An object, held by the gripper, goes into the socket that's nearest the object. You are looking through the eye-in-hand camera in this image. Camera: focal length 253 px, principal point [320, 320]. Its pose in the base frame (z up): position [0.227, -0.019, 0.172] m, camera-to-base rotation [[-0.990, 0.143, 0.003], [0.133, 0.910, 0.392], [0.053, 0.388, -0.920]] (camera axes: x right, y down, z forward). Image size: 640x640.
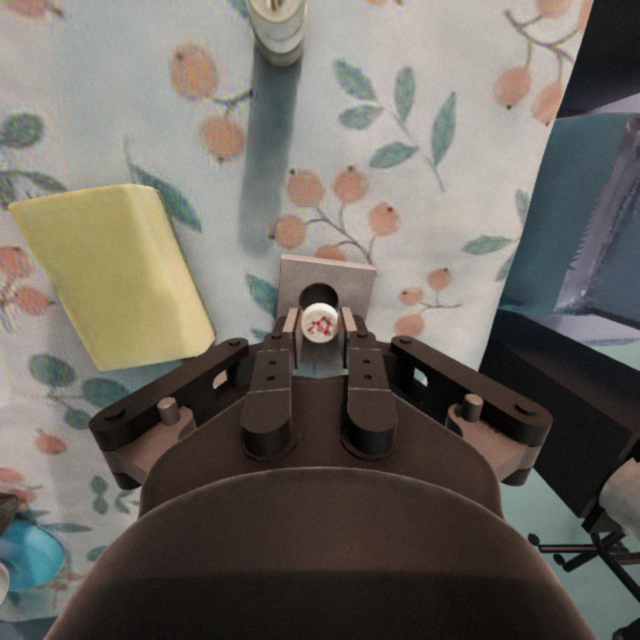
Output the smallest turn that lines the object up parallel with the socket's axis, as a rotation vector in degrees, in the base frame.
[1, -3, 0]
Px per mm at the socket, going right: 1.5
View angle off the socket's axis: 19 deg
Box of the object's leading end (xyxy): [301, 302, 338, 336]
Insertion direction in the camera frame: [-0.05, -0.39, 0.92]
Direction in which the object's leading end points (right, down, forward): [0.00, -0.41, 0.91]
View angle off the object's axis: 24 deg
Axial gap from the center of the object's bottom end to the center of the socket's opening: 3.9 mm

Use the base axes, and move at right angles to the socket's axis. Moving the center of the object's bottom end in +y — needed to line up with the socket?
No
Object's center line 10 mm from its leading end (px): [319, 326]
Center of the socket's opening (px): [318, 302]

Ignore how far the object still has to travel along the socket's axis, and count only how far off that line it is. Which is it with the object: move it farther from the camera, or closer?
Move it closer to the camera, 10.7 mm.
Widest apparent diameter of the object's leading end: 37 px
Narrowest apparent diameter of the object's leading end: 34 px
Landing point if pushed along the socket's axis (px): [319, 317]
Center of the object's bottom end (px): [320, 319]

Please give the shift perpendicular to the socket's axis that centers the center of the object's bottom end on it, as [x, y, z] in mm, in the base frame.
[-0.7, -10.7, 0.0]
